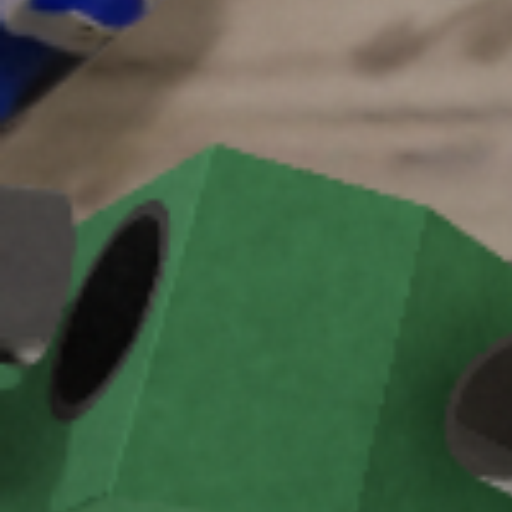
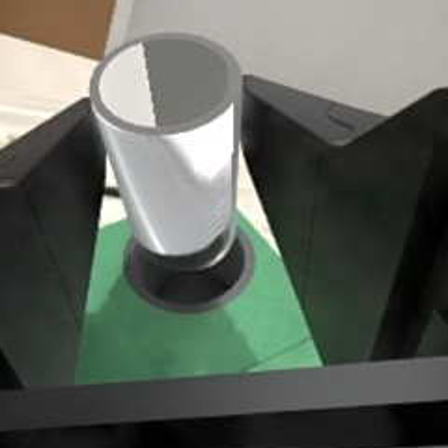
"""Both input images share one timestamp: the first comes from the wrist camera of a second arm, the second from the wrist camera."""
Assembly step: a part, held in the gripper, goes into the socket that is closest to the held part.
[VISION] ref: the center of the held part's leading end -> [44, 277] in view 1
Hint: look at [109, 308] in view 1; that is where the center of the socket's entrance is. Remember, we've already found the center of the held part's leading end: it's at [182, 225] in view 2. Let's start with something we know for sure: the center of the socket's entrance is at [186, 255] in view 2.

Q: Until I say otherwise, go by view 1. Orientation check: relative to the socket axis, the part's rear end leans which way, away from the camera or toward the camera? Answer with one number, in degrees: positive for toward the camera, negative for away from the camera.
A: 0
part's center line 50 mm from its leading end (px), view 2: [166, 106]

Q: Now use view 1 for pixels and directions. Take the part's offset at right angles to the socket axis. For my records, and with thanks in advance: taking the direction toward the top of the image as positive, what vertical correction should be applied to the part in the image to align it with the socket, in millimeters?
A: -3 mm

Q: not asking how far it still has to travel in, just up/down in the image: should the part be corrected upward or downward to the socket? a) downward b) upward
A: a
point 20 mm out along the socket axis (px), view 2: [181, 212]
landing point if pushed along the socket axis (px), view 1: [115, 294]
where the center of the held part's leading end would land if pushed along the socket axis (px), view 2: [185, 248]

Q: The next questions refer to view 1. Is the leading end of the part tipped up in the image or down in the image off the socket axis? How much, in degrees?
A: up, 11 degrees
